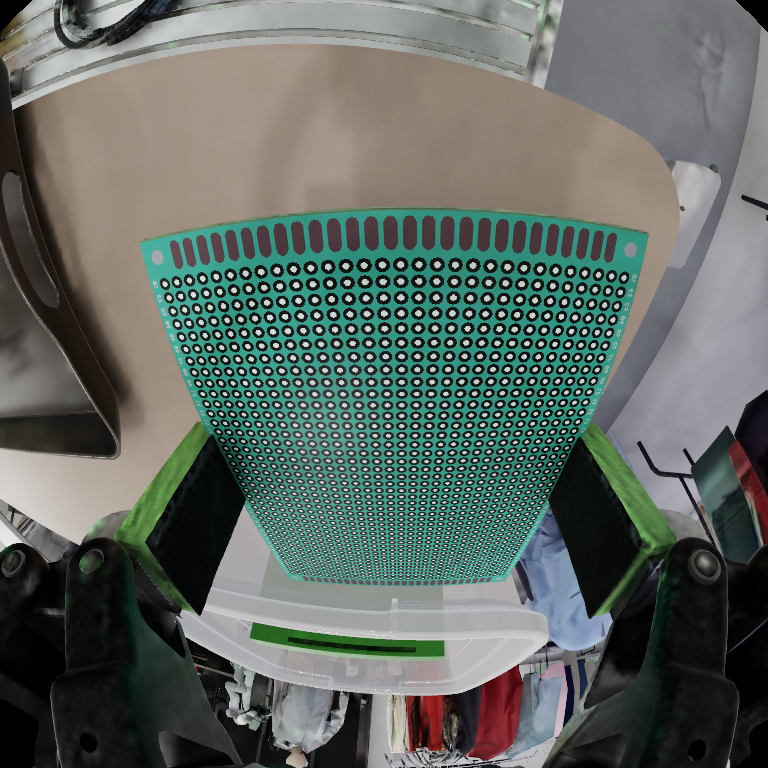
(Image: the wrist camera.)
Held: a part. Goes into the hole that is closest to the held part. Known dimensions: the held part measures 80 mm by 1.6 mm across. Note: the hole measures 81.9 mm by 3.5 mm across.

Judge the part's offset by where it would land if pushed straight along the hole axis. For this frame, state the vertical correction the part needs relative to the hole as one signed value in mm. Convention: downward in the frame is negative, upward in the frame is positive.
-2 mm
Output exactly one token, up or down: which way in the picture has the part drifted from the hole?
up
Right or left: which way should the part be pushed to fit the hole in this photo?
It should be pushed to the left.
